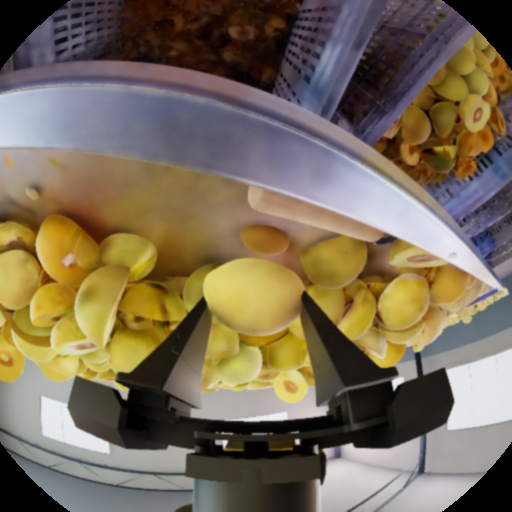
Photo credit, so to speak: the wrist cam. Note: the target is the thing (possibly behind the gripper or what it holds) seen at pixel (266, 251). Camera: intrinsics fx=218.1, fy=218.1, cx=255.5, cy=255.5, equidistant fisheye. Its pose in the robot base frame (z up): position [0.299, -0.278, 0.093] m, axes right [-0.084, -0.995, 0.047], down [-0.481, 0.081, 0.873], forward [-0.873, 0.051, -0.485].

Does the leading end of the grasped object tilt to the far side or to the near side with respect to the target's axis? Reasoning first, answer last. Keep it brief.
If it were straight, the grasped object would be seen about 70° from end-on
It's seen about 53° from end-on
Its back end leans 70 - 53 = 17° to the near side, so its leading end points to the far side
=> Far side
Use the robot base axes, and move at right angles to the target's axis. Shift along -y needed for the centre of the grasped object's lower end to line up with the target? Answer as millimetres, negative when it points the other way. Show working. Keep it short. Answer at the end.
Move right ≈ 9.4 mm, along [-0.04, -1.00, 0.00]
Move to the far side ≈ -0.2 mm, along [-1.00, 0.04, 0.00]
y: 9.4 × -1.0 + -0.2 × 0.04 = -9.4 mm
=> +9.4
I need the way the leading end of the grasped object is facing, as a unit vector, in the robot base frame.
[-0.30, 0.01, -0.95]
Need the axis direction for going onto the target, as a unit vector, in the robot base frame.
[0.00, 0.00, -1.00]
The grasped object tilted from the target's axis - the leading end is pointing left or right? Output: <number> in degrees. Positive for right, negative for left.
0
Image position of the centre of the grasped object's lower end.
(255, 292)
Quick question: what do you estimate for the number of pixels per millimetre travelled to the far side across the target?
0.7
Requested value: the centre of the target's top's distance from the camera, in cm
16.0 cm
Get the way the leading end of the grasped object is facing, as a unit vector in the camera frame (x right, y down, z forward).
[-0.03, -0.69, 0.73]
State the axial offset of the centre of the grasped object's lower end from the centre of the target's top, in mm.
30.6
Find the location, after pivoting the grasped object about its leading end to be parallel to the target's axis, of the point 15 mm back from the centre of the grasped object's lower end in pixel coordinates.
(256, 313)
